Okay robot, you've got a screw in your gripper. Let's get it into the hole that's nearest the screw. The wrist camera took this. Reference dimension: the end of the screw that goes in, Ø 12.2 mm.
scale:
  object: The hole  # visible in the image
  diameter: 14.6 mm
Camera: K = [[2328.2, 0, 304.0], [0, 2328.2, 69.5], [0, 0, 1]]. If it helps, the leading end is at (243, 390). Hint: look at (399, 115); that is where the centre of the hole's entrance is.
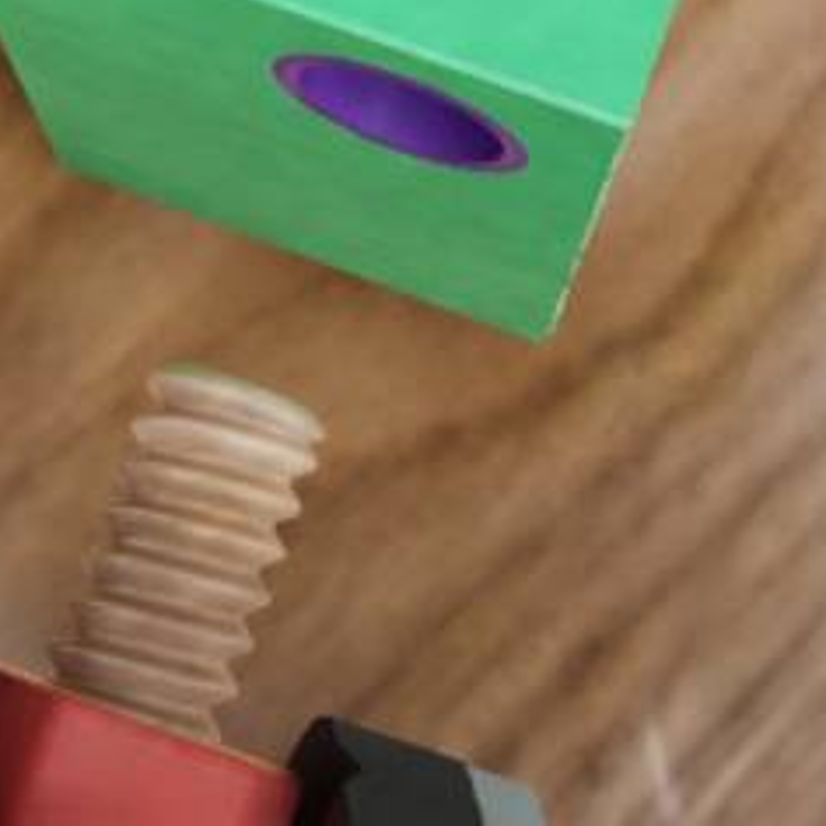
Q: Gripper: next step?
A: Shift the screw 3.0 mm right and 2.7 mm closer to the camera. Then slide it straight in.

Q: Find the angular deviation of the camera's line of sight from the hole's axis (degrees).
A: 75 degrees

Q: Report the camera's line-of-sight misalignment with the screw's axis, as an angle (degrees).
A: 83 degrees

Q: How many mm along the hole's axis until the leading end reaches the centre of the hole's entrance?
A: 20.4 mm

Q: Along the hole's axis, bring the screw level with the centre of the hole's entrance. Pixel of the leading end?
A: (353, 109)
